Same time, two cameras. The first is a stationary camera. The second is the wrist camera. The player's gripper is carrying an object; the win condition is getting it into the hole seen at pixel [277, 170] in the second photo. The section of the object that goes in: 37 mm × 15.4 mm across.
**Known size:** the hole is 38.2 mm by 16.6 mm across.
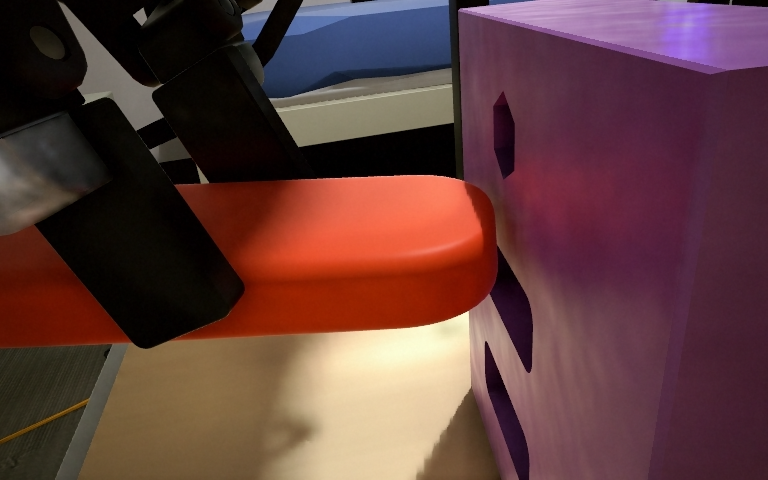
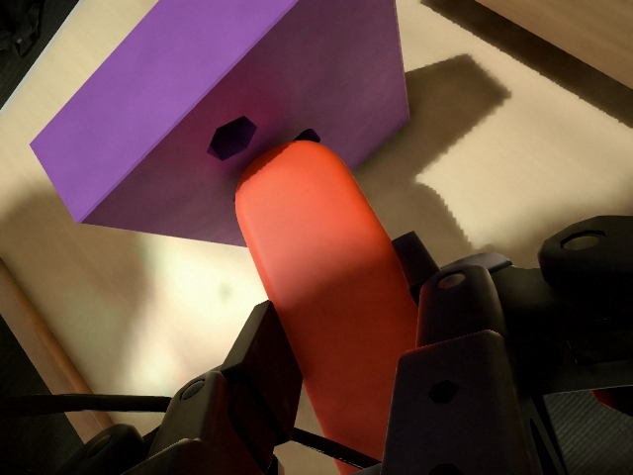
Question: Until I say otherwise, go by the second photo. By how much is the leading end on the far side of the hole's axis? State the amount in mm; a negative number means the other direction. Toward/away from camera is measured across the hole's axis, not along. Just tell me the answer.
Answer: -14.2
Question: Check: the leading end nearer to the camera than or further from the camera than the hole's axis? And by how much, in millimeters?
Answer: Nearer, 14.2 mm
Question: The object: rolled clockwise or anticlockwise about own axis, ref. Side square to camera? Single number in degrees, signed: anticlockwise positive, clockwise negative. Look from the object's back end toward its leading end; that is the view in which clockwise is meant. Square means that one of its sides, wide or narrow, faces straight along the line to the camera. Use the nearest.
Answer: 8
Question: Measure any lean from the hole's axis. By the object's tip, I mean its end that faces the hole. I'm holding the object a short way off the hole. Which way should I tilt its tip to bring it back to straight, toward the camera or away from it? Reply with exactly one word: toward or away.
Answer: away
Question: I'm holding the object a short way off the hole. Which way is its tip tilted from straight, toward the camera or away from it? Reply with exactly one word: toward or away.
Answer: toward
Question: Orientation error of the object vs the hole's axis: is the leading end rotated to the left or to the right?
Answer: Right
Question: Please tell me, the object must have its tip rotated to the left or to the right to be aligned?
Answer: To the left.
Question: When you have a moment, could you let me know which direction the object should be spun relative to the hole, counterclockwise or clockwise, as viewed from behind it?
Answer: Counterclockwise
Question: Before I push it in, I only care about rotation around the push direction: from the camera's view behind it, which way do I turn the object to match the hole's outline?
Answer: Counterclockwise
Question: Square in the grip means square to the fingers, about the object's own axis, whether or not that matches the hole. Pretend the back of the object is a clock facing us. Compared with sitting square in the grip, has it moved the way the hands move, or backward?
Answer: It has moved the way the hands move, 3°.
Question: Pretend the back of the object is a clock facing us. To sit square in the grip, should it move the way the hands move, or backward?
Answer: It should move backward, 3°.
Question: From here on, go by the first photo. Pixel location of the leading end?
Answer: (496,239)
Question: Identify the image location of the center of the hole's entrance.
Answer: (503,290)
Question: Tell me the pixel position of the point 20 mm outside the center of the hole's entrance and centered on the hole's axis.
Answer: (407,302)
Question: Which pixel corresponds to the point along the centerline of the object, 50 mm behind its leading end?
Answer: (250,251)
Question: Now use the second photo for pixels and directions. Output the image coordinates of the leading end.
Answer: (273,155)
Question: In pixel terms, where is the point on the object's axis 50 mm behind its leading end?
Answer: (343,296)
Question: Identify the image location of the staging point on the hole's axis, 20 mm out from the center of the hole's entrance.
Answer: (310,210)
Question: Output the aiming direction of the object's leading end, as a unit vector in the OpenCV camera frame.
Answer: [-0.44, -0.88, 0.18]
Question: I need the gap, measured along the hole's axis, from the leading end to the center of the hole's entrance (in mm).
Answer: 2.3 mm
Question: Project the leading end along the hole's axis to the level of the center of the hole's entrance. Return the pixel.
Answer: (269,150)
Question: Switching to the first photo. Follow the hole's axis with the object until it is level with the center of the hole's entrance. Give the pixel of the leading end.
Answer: (508,238)
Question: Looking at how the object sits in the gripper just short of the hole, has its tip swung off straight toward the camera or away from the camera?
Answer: Its tip has swung 12° toward the camera.
